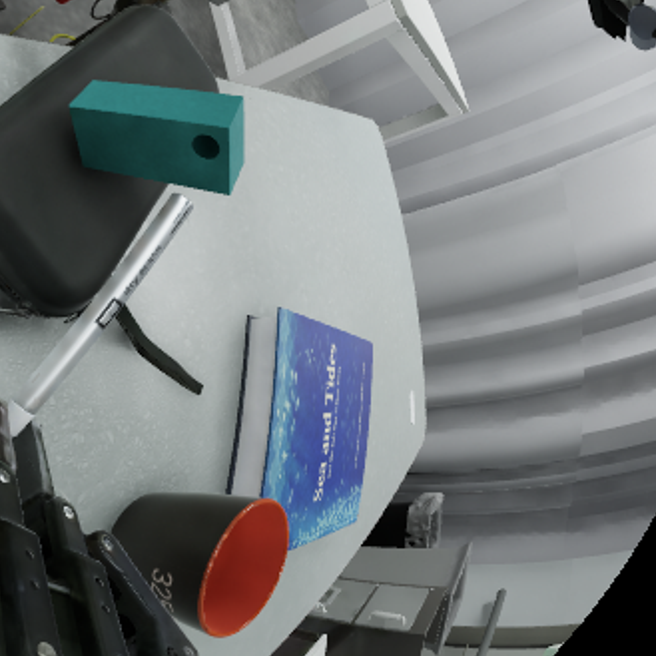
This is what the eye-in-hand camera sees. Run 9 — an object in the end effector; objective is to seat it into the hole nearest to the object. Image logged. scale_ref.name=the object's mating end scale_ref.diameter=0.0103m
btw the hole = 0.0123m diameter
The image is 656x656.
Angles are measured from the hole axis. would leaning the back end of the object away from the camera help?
no

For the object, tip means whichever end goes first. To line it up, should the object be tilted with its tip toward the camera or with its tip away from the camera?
Tilt it 23.1° with its tip away from the camera.

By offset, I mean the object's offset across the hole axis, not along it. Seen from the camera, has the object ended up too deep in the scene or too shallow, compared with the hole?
Too deep

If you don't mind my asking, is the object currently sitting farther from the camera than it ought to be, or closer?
farther

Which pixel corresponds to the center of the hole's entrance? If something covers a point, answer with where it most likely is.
(205, 146)

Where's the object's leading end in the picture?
(183, 200)

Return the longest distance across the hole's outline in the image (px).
29 px

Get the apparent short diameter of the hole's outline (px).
22 px

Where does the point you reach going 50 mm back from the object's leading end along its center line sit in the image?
(106, 304)

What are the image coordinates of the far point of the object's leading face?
(181, 204)

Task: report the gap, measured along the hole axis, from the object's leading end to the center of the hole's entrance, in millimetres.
25.3 mm

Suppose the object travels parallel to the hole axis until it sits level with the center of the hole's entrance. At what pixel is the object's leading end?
(203, 161)
